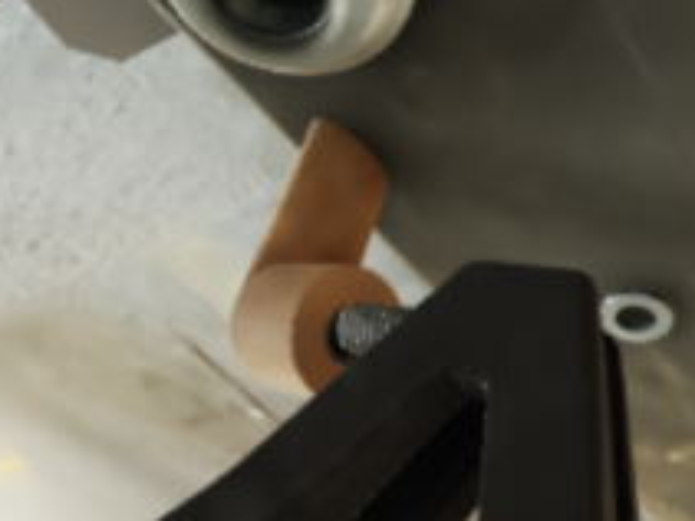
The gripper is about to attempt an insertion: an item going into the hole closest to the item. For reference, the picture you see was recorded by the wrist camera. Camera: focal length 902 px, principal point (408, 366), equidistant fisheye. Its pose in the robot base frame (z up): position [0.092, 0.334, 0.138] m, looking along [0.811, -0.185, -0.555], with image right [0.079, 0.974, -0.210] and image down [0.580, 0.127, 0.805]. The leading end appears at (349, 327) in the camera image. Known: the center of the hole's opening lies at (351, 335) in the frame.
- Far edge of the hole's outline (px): (372, 338)
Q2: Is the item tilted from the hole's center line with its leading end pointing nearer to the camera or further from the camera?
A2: Nearer
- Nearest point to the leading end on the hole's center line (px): (491, 356)
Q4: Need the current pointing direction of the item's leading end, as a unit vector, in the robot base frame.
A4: [0.29, -0.94, -0.19]
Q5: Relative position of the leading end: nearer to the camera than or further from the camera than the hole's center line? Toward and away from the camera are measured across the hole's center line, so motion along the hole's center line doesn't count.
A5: Nearer
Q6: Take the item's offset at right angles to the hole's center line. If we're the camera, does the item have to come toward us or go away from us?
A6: away from us
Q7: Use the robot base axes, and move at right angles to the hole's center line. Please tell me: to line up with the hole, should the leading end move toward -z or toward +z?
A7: -z
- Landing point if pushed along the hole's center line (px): (225, 310)
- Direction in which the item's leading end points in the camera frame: [-0.85, -0.10, 0.52]
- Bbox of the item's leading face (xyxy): [334, 301, 363, 353]
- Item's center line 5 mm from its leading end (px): (385, 330)
